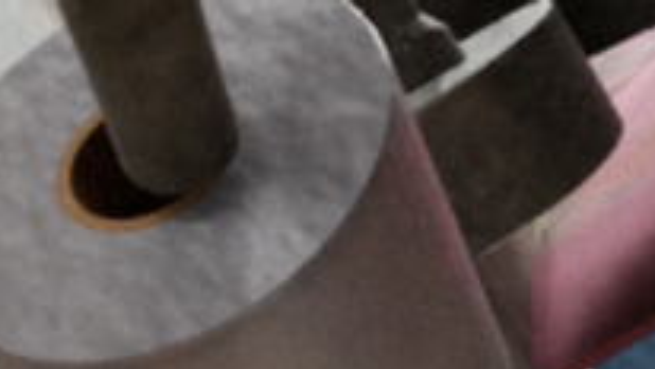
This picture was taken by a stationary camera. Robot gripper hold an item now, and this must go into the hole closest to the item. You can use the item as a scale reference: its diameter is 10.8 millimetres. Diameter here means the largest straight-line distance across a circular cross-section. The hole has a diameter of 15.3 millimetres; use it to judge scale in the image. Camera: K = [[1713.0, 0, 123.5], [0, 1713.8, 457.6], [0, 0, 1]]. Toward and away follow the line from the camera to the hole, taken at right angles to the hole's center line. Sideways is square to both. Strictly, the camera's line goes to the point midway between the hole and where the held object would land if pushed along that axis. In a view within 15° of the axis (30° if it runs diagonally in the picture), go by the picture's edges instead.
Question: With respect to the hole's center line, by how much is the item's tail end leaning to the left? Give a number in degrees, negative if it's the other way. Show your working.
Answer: Leading end at (181, 149)
10 mm back along its center line: (153, 70)
If it were straight, that would be at (137, 71)
The difference has a component of 14.3 px to the right
At about 12.02 px/mm, that's 14.3 / 12.02 = 1.2 mm
Its tail end leans asin(1.2 / 10) = 7° that way, so its leading end points to the left
=> -7
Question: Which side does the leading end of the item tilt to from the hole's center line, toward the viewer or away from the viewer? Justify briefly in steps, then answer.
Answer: If it were straight, the item would be seen about 49° from end-on
It's seen about 44° from end-on
Its tail end leans 49 - 44 = 5° toward the viewer, so its leading end points away from the viewer
=> Away
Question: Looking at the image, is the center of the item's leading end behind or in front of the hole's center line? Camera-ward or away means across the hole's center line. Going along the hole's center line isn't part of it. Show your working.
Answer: Leading end at (181, 149), hole at (145, 154)
Gap along the axis ≈ 3.6 mm
Pushed straight in, it lands at (196, 176)
Its miss has a component of 45.1 px toward the viewer
Scale that way ≈ 7.34 px/mm
Offset = 45.1 / 7.34 = 6.1 mm
=> In front
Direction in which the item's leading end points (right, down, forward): [0.26, 0.51, 0.82]
